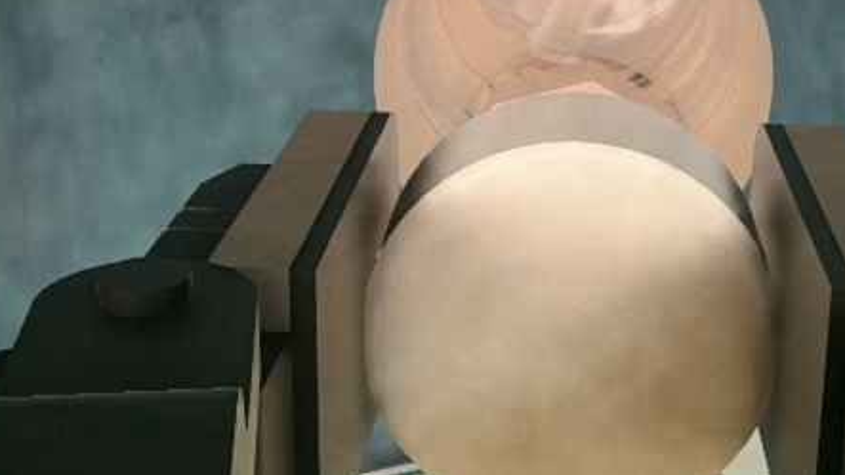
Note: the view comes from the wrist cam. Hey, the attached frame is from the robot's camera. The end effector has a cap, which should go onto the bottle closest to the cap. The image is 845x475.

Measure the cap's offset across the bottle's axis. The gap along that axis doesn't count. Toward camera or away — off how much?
1.6 mm toward the camera.
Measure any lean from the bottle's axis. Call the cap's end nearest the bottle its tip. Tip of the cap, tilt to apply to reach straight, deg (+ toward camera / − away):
-3°
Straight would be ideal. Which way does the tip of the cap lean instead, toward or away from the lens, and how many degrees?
Toward the lens, 3°
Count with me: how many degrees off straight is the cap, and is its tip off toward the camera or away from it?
3 degrees, toward the camera.
